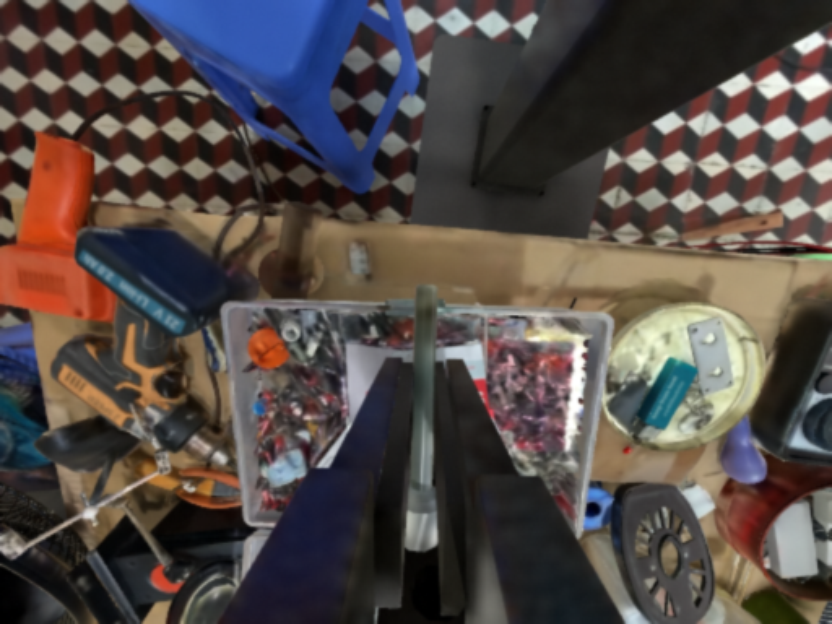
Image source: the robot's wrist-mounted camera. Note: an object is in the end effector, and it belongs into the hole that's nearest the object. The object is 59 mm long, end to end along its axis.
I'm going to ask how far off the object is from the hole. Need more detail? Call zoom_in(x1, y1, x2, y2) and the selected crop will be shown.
zoom_in(230, 234, 620, 624)
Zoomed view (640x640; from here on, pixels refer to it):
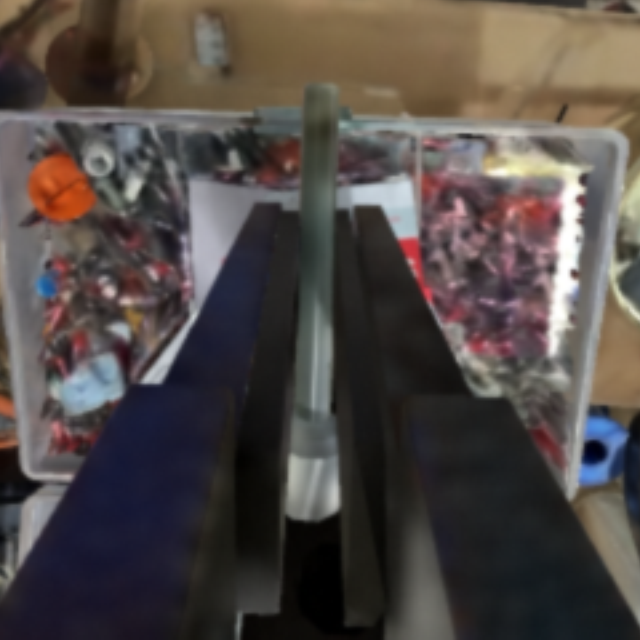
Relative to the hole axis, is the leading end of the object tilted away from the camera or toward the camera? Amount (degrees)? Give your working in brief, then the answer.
If it were straight, the object would be seen about 42° from end-on
It's seen about 50° from end-on
Its back end leans 50 - 42 = 8° away from the camera, so its leading end points toward the camera
Final answer: Toward, 8°
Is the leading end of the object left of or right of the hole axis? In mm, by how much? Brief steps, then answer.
Leading end at (306, 499), hole at (337, 585)
Gap along the axis ≈ 20.5 mm
Pushed straight in, it lands at (300, 614)
Its miss has a component of 36.0 px left
Scale that way ≈ 6.56 px/mm
Offset = 36.0 / 6.56 = 5.5 mm
Final answer: Left, 5.5 mm
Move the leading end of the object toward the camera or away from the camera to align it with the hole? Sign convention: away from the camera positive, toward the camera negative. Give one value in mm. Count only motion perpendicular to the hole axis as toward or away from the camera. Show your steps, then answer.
Leading end at (306, 499), hole at (337, 585)
Gap along the axis ≈ 20.5 mm
Pushed straight in, it lands at (300, 614)
Its miss has a component of 34.1 px toward the camera
Scale that way ≈ 7.25 px/mm
Offset = 34.1 / 7.25 = 4.7 mm
Final answer: +4.7
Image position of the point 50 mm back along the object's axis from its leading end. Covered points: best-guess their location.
(325, 148)
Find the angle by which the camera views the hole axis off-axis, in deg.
37°
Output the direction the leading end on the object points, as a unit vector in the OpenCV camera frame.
[-0.05, 1.00, 0.05]
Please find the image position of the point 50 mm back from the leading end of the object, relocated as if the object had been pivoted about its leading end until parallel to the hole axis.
(325, 158)
